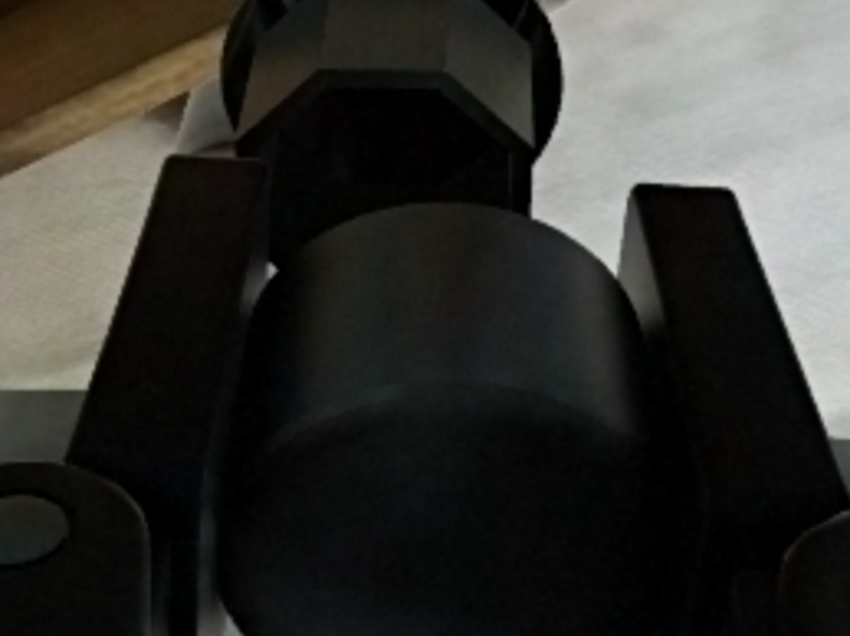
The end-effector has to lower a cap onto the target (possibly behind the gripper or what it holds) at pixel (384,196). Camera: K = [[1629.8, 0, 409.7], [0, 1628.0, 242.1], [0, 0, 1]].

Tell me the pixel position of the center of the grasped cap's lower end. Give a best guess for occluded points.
(444, 371)

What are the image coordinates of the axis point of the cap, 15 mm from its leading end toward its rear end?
(444, 535)

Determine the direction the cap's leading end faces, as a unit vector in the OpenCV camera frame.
[0.02, -0.57, 0.82]

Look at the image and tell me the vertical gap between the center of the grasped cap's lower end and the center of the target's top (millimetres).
12.8 mm

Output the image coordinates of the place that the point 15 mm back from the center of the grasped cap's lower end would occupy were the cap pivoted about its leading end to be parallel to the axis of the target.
(438, 542)

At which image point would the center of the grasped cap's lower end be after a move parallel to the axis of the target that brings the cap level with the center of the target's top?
(448, 253)

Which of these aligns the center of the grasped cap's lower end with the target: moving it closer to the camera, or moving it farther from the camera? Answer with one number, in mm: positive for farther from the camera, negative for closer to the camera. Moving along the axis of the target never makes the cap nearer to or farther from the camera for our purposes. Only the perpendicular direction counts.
-4.7

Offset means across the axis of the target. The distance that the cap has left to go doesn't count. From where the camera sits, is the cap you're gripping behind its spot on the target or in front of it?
Behind

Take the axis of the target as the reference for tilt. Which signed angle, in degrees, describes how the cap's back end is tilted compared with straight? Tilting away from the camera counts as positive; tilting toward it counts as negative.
-2°

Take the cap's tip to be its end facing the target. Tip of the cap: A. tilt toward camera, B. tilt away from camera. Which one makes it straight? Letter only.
A

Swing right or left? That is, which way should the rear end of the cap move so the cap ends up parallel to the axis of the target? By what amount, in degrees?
Left, 1°

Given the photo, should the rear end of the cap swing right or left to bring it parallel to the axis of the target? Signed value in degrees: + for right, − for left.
-1
